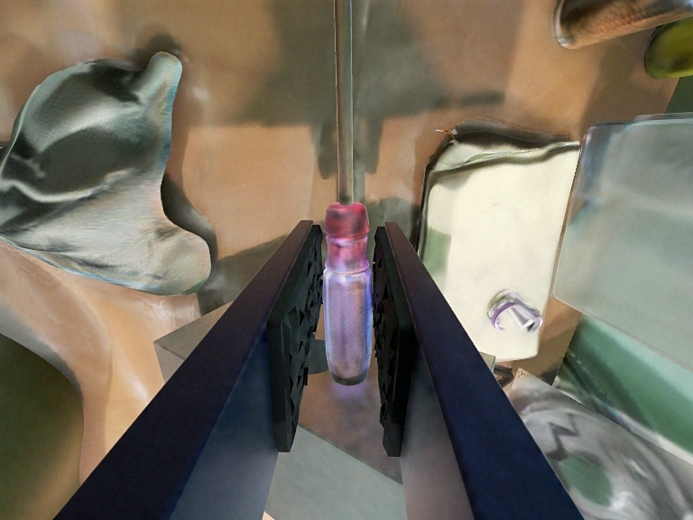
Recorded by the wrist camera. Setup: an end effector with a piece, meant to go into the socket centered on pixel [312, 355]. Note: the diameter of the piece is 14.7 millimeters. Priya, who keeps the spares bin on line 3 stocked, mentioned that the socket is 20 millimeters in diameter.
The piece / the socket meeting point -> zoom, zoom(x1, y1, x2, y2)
zoom(230, 210, 510, 490)
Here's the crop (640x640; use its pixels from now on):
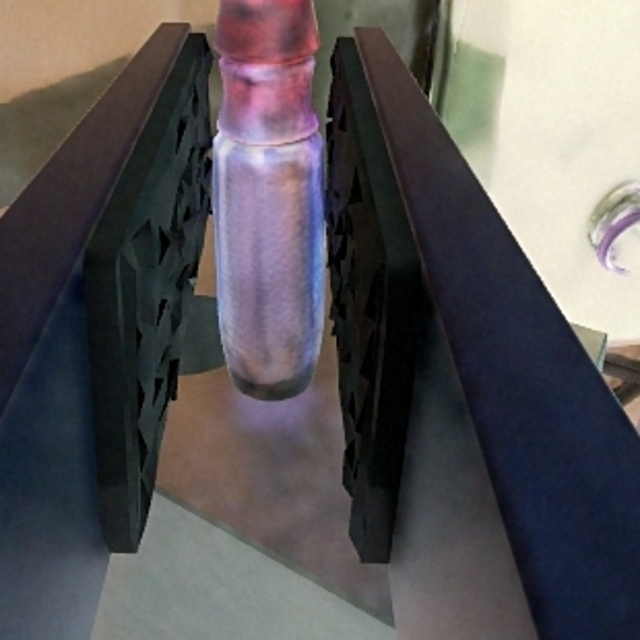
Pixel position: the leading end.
(272, 376)
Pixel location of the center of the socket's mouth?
(188, 332)
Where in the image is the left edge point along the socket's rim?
(125, 336)
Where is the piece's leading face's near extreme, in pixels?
(276, 408)
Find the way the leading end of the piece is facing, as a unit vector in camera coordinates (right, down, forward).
[0.02, 0.93, 0.36]
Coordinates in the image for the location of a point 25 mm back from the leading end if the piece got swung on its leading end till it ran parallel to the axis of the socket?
(268, 225)
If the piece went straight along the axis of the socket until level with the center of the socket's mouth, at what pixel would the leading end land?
(272, 384)
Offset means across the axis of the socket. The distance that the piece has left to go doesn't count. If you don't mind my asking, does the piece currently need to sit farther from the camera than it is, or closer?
farther
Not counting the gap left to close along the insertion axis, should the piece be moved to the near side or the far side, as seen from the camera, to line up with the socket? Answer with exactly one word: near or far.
far
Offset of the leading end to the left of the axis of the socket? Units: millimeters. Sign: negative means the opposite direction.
-12
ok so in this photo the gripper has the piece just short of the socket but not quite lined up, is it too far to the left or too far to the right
too far to the right
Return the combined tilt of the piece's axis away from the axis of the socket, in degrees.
0
